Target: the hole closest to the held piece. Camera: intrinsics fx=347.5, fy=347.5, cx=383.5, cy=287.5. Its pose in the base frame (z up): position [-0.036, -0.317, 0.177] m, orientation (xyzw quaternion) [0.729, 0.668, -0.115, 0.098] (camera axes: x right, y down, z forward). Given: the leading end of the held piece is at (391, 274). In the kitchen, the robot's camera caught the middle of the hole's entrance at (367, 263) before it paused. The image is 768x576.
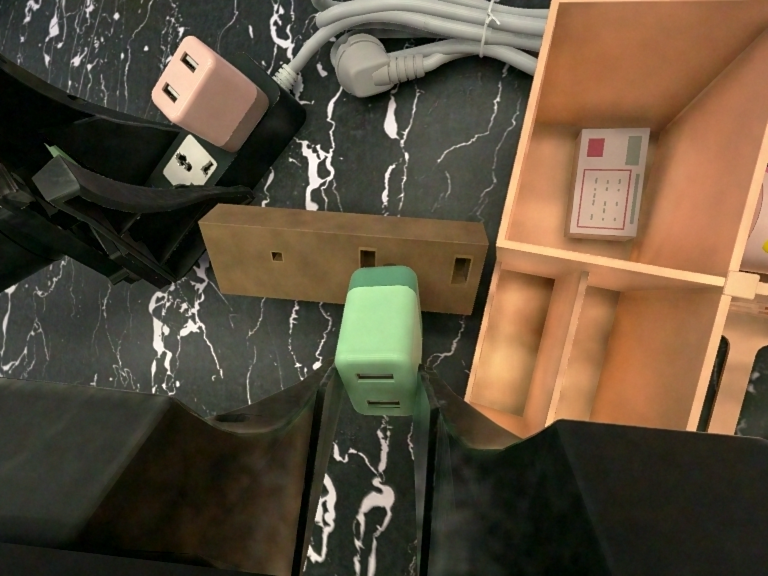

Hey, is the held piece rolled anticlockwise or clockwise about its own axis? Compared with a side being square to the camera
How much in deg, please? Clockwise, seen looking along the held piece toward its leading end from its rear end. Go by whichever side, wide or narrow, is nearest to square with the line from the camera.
Anticlockwise, 12°

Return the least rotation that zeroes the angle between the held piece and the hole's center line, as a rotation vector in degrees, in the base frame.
[-1, -7, 2]

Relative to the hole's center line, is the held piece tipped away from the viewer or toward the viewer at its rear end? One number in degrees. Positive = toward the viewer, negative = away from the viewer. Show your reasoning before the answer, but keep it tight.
If it were straight, the held piece would be seen about 35° from end-on
It's seen about 42° from end-on
Its rear end leans 42 - 35 = 7° away from the viewer, so its leading end points toward the viewer
=> -7

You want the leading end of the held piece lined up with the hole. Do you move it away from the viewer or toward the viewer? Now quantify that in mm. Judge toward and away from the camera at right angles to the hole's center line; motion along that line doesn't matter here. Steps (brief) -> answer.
Leading end at (391, 274), hole at (367, 263)
Gap along the axis ≈ 4.0 mm
Pushed straight in, it lands at (392, 269)
Its miss has a component of 1.1 px away from the viewer
Scale that way ≈ 1.72 px/mm
Offset = 1.1 / 1.72 = 0.6 mm
=> Toward, 0.6 mm

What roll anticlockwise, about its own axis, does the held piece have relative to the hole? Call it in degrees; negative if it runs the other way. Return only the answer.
10

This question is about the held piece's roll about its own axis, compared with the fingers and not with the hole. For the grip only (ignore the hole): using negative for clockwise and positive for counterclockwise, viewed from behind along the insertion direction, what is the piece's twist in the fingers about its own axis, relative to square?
9°

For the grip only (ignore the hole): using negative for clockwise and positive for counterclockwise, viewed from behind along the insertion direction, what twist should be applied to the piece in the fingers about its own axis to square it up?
-9°

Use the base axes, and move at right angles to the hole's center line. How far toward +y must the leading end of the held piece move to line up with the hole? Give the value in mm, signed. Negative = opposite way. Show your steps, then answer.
Move to the right ≈ -12.1 mm, along [0.26, 0.91, -0.32]
Move away from the viewer ≈ -0.7 mm, along [0.74, -0.40, -0.55]
y: -12.1 × 0.91 + -0.7 × -0.4 = -10.7 mm
=> -10.7

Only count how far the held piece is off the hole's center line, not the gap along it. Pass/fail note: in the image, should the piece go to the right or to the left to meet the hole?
To the left

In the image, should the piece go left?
Yes

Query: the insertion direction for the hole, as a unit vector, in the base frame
[-0.62, -0.09, -0.78]

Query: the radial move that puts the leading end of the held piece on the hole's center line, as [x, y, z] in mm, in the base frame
[-3.6, -10.8, 4.2]
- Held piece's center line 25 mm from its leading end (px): (387, 314)
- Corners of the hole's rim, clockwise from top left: (360, 249), (375, 251), (374, 277), (360, 276)
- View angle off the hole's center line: 34°
